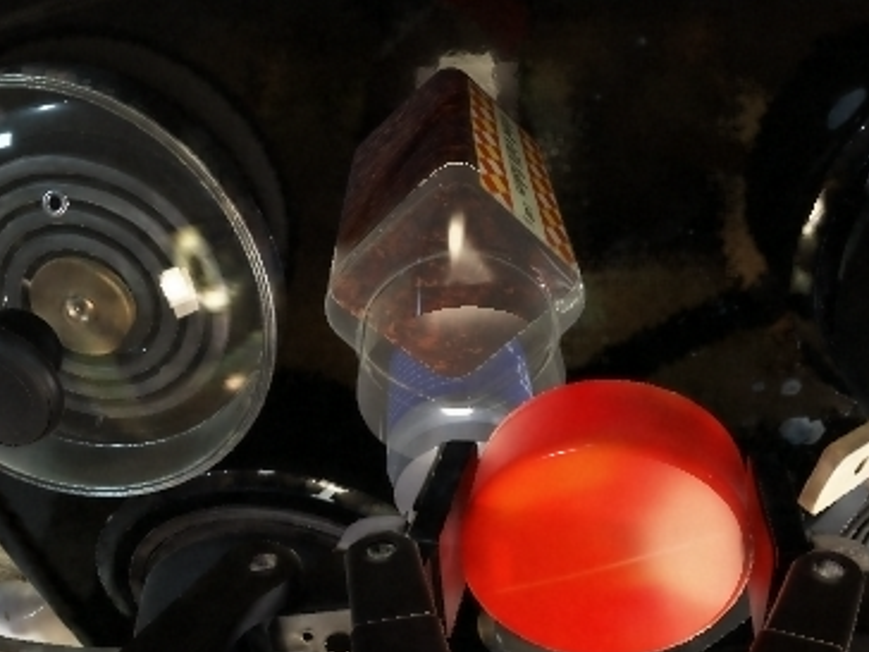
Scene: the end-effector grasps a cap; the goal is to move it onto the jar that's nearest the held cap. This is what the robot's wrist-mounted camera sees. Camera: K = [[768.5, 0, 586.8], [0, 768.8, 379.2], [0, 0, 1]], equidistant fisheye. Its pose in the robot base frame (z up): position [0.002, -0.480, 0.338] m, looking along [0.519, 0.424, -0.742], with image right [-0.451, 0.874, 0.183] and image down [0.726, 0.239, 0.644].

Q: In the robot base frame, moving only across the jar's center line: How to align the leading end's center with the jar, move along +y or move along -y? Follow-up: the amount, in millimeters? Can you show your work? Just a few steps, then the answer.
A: Move right ≈ -28.4 mm, along [-0.53, 0.85, 0.00]
Move farther from the camera ≈ -2.7 mm, along [0.85, 0.53, 0.00]
y: -28.4 × 0.85 + -2.7 × 0.53 = -25.6 mm
So: -y, 25.6 mm

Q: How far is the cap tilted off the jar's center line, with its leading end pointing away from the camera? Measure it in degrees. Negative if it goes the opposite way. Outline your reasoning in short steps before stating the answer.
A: If it were straight, the cap would be seen about 51° from end-on
It's seen about 37° from end-on
Its tail end leans 51 - 37 = 14° closer to the camera, so its leading end points farther from the camera
So: +14

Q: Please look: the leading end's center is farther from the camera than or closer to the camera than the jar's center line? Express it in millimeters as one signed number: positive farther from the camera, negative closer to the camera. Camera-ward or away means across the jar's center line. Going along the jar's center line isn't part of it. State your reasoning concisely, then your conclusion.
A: Leading end at (610, 494), jar at (462, 393)
Gap along the axis ≈ 36.6 mm
Pushed straight on, it lands at (579, 380)
Its miss has a component of 8.5 px farther from the camera
Scale that way ≈ 3.13 px/mm
Offset = 8.5 / 3.13 = 2.7 mm
So: +2.7

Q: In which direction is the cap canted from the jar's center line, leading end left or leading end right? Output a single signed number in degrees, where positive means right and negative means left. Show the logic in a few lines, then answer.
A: Leading end at (610, 494)
20 mm back along its center line: (607, 557)
If it were straight, that would be at (632, 571)
The difference has a component of 23.3 px left
At about 5.27 px/mm, that's 23.3 / 5.27 = 4.4 mm
Its tail end leans asin(4.4 / 20) = 13° that way, so its leading end points right
So: +13

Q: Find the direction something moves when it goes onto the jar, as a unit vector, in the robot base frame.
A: [0.00, 0.00, -1.00]

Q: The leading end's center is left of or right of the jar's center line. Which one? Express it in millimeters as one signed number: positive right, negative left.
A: +28.4

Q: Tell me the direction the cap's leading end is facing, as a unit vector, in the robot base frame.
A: [0.08, 0.31, -0.95]
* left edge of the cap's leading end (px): (479, 501)
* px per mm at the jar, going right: 4.2
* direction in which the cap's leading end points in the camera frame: [0.06, -0.47, 0.88]
